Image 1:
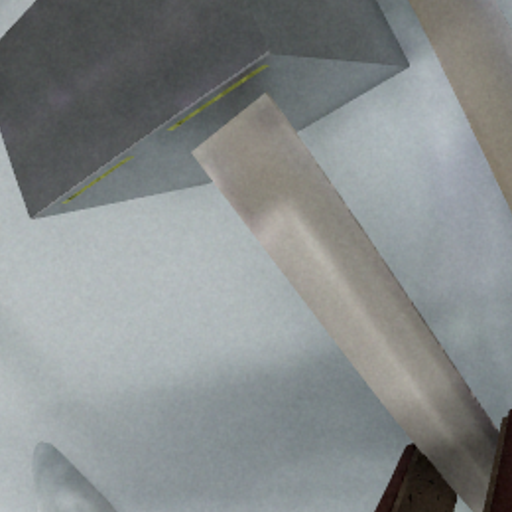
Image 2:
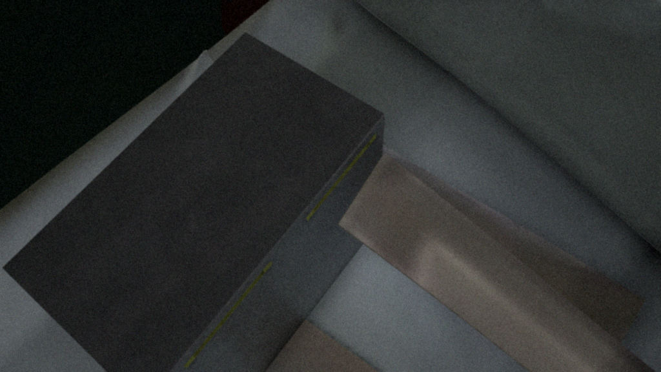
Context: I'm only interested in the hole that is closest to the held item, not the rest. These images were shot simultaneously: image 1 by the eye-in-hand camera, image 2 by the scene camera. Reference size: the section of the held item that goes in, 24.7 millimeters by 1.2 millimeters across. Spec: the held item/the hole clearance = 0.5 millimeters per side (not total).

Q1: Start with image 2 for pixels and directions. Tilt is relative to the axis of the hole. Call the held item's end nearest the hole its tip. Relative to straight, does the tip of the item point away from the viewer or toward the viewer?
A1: toward
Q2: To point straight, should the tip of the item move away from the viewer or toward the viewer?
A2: away
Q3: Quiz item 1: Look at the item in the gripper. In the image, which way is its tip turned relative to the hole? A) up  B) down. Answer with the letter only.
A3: A
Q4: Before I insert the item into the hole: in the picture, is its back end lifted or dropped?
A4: Dropped
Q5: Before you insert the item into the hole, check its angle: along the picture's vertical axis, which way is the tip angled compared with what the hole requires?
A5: Up
